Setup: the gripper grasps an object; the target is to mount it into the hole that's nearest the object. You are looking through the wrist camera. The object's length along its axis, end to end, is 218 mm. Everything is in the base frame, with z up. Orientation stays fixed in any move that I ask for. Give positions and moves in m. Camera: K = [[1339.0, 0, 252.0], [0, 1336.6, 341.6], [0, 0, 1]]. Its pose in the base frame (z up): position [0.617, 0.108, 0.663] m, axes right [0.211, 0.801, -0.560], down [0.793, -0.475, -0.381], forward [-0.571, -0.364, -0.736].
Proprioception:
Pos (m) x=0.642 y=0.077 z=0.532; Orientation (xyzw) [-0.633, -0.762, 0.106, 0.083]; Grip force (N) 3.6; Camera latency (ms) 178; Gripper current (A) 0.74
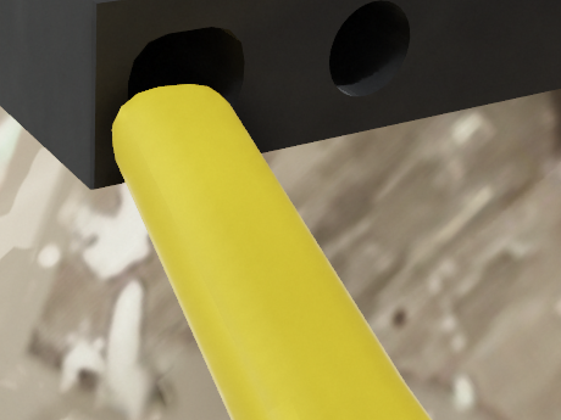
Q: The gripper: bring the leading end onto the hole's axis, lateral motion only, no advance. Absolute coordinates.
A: x=0.640 y=0.082 z=0.531
